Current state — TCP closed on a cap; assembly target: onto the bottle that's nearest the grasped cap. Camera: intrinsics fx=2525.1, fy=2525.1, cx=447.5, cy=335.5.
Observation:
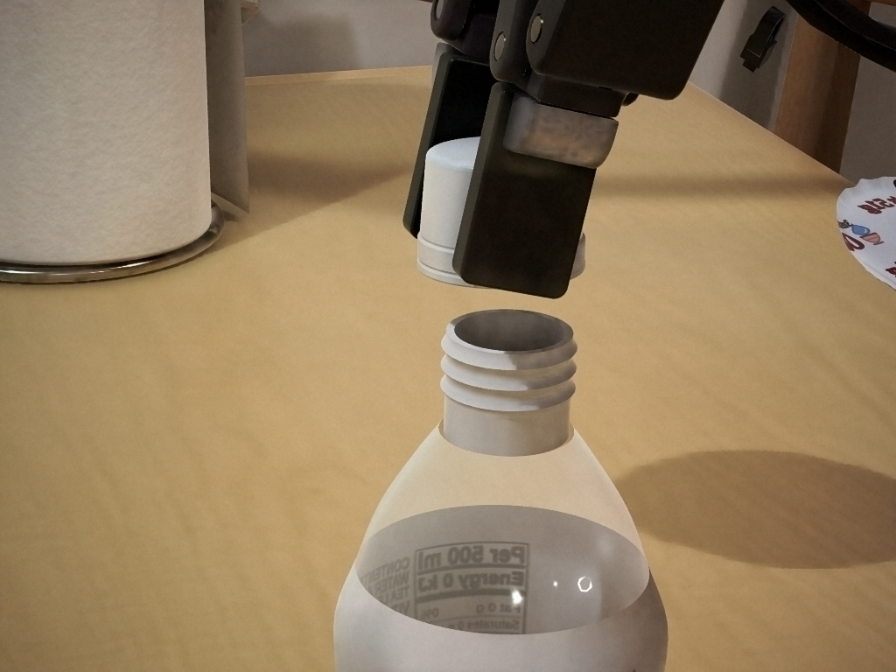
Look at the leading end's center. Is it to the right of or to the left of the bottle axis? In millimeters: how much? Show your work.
Leading end at [501, 267], bottle at [509, 331]
Gap along the axis ≈ 11.8 mm
Pushed straight on, it lands at [499, 324]
Its miss has a component of 10.4 px to the left
Scale that way ≈ 5.1 px/mm
Offset = 10.4 / 5.1 = 2.0 mm
Answer: 2.0 mm left

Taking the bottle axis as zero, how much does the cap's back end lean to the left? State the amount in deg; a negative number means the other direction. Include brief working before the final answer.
Leading end at [501, 267]
10 mm back along its center line: [501, 217]
If it were straight, that would be at [502, 218]
The difference has a component of 1.2 px to the left
At about 5.16 px/mm, that's 1.2 / 5.16 = 0.2 mm
Its back end leans asin(0.2 / 10) = 1° that way, so its leading end points to the right
Answer: +1

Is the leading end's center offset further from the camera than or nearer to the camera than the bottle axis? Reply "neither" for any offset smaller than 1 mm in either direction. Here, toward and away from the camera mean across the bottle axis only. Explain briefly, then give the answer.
Leading end at [501, 267], bottle at [509, 331]
Gap along the axis ≈ 11.8 mm
Pushed straight on, it lands at [499, 324]
Its miss has a component of 6.3 px further from the camera
Scale that way ≈ 1.78 px/mm
Offset = 6.3 / 1.78 = 3.5 mm
Answer: Further

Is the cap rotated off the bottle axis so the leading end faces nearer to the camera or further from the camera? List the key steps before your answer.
If it were straight, the cap would be seen about 71° from end-on
It's seen about 75° from end-on
Its back end leans 75 - 71 = 4° further from the camera, so its leading end points nearer to the camera
Answer: Nearer

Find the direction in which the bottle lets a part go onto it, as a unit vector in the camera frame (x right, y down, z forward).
[-0.02, 0.94, 0.35]
